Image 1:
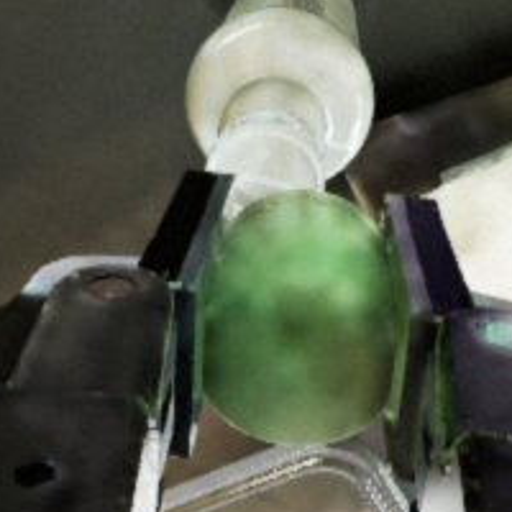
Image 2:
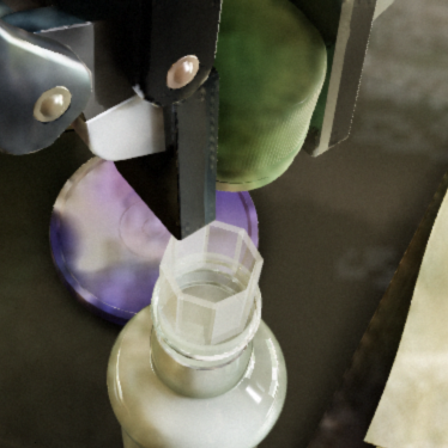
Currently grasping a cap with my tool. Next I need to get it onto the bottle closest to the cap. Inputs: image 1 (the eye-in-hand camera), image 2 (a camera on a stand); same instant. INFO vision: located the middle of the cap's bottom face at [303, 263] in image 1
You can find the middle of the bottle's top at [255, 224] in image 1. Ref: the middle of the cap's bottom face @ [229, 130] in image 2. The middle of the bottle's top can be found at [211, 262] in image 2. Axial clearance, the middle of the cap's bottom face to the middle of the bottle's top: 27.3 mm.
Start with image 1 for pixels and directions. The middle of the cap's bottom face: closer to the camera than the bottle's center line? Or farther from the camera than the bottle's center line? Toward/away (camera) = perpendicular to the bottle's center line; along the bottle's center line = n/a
closer
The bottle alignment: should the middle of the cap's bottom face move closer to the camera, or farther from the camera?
farther
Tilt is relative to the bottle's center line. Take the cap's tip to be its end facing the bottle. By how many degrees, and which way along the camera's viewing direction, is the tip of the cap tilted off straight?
4.4° toward the camera
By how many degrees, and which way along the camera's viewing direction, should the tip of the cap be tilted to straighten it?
4.4° away from the camera
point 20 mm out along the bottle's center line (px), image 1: [244, 284]
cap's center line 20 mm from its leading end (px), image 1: [295, 358]
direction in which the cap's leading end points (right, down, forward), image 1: [0.09, -0.44, 0.89]
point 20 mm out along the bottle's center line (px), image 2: [218, 211]
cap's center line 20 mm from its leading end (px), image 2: [244, 61]
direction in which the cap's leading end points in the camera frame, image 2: [-0.02, 0.37, 0.93]
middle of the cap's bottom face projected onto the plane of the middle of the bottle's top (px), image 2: [219, 209]
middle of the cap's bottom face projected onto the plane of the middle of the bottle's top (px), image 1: [308, 183]
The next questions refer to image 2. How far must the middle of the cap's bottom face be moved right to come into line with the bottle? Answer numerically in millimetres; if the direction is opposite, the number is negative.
0
